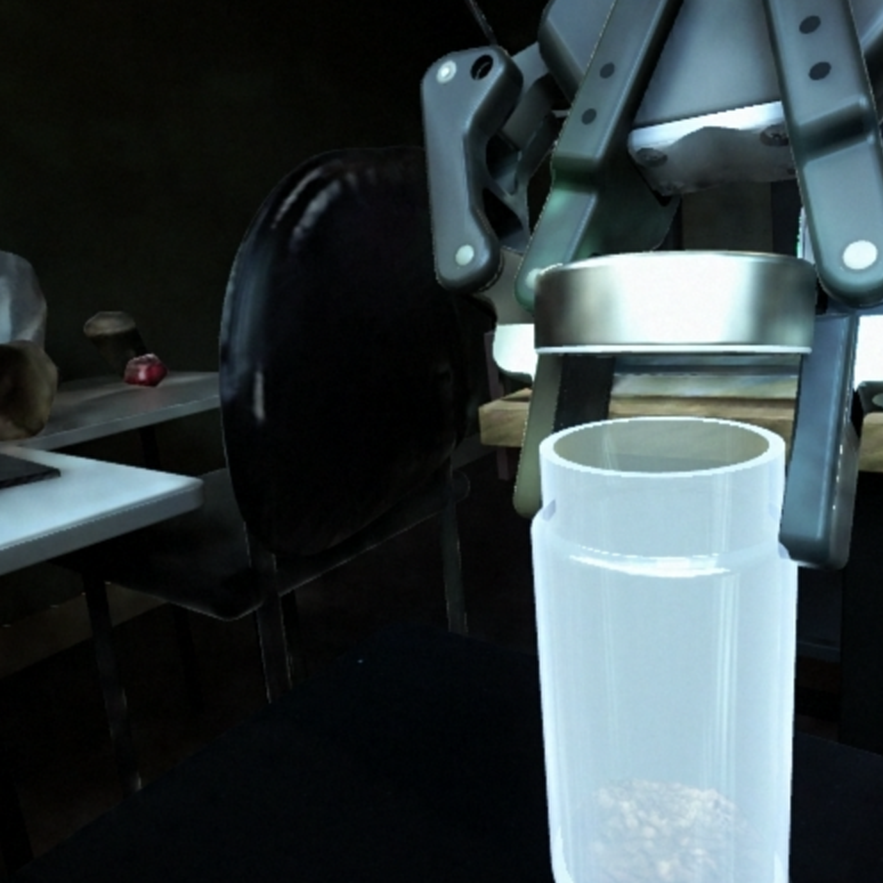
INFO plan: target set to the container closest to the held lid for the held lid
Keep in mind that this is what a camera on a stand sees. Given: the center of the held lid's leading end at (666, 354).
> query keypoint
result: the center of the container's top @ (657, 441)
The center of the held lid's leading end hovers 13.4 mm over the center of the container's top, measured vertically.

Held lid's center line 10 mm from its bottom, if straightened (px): (665, 293)
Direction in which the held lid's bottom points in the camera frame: [0.00, 1.00, 0.09]
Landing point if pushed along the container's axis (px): (667, 432)
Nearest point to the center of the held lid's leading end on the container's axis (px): (655, 359)
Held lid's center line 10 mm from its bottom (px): (668, 293)

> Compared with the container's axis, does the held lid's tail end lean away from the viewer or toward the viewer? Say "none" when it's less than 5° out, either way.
Away

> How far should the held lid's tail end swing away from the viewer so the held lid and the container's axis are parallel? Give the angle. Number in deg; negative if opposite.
-9
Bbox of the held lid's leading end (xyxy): [534, 351, 812, 356]

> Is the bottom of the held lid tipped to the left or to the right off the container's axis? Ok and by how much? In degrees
Left, 3°

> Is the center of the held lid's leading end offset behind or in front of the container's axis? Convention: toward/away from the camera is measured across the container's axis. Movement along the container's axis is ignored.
Behind

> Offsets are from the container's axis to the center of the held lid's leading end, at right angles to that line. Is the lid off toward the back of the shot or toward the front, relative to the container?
Toward the back
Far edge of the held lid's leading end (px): (664, 356)
